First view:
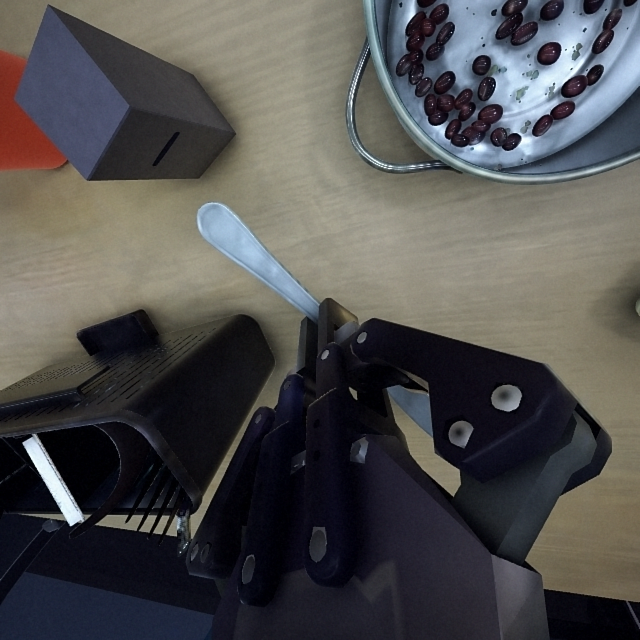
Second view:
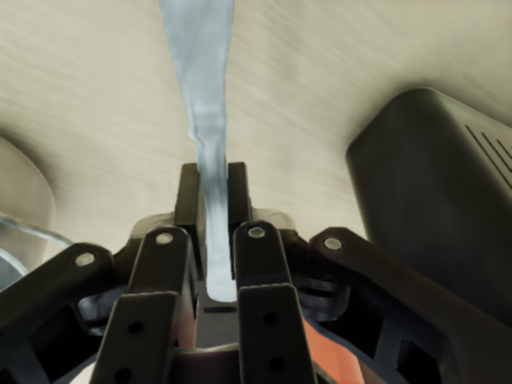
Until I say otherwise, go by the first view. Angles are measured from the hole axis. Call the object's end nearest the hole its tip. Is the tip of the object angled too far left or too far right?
Too far left

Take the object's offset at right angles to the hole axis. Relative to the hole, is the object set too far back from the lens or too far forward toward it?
Too far forward toward the lens, 6.2 mm.

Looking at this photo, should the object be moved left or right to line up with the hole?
It should be moved right.

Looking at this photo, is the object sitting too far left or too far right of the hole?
It's sitting too far left.

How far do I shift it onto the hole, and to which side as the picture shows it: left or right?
4.8 mm to the right
